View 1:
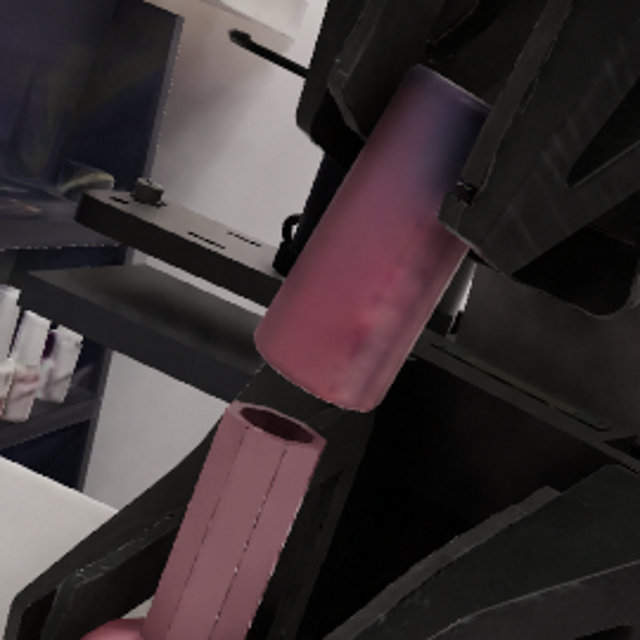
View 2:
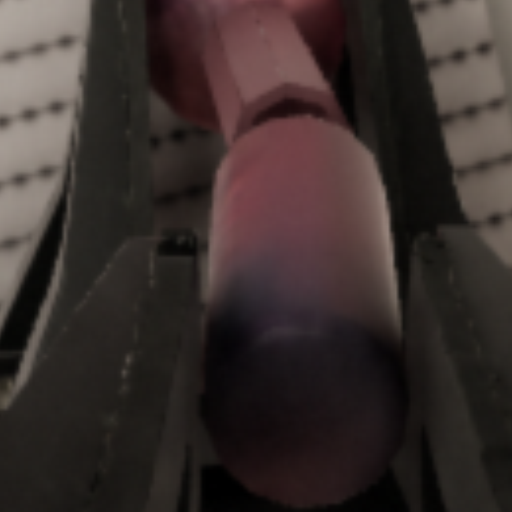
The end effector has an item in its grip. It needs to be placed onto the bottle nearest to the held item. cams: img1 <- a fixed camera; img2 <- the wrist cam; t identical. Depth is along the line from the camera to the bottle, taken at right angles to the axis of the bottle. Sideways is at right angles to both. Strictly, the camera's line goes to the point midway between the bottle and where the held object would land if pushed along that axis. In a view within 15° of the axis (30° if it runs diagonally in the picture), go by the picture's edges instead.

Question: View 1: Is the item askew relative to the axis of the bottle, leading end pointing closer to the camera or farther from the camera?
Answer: Farther

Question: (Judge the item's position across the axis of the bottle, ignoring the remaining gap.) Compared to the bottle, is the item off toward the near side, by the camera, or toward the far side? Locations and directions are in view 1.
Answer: Toward the far side, 1.9 mm.

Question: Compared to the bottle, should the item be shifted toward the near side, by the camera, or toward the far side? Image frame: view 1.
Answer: Toward the near side, 1.9 mm.

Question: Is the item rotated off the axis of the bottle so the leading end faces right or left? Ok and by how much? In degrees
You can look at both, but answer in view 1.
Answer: 8.5° left

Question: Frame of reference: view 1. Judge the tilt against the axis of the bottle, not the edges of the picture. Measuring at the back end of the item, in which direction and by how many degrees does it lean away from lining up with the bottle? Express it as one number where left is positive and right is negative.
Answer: -8.5°
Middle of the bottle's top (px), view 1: (277, 424)
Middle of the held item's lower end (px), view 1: (313, 375)
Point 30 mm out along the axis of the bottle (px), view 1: (378, 163)
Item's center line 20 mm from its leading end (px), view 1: (405, 216)
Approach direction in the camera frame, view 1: [-0.36, 0.87, 0.34]
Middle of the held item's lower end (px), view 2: (298, 195)
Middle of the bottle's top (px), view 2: (292, 143)
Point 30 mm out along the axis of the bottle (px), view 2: (358, 293)
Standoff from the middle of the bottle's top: 6.3 mm
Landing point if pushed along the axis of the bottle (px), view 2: (287, 168)
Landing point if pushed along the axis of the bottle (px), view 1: (293, 426)

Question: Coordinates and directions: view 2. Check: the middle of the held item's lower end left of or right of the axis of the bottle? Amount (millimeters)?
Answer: 1.4 mm left

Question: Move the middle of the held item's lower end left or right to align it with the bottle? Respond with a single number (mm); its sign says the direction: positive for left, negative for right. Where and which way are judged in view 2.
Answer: -1.4
